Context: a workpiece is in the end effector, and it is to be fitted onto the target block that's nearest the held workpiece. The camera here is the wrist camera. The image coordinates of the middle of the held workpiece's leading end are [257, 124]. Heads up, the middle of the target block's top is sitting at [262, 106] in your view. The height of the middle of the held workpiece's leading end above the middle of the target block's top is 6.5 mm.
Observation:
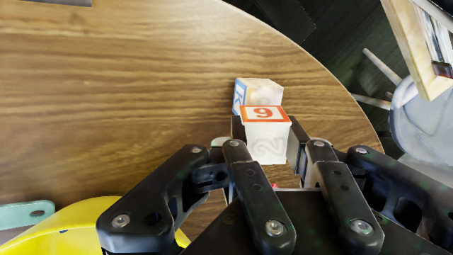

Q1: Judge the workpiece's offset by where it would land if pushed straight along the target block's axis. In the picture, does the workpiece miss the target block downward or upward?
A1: It misses downward in the picture.

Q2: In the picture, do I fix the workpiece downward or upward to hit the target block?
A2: Fix it upward in the picture.

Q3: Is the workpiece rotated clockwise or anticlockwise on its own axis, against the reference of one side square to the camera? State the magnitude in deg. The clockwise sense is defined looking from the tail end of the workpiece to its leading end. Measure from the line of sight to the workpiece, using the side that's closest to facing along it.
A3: 21.7 degrees clockwise

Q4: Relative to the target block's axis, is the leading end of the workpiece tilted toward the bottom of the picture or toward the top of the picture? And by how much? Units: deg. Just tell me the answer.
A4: 0.6 degrees up
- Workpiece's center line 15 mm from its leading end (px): [261, 133]
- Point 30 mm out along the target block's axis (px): [280, 122]
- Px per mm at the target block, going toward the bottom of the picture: 1.3
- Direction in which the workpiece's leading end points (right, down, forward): [-0.03, -0.43, 0.90]
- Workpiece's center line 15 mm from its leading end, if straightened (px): [265, 133]
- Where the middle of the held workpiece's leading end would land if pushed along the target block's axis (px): [254, 121]
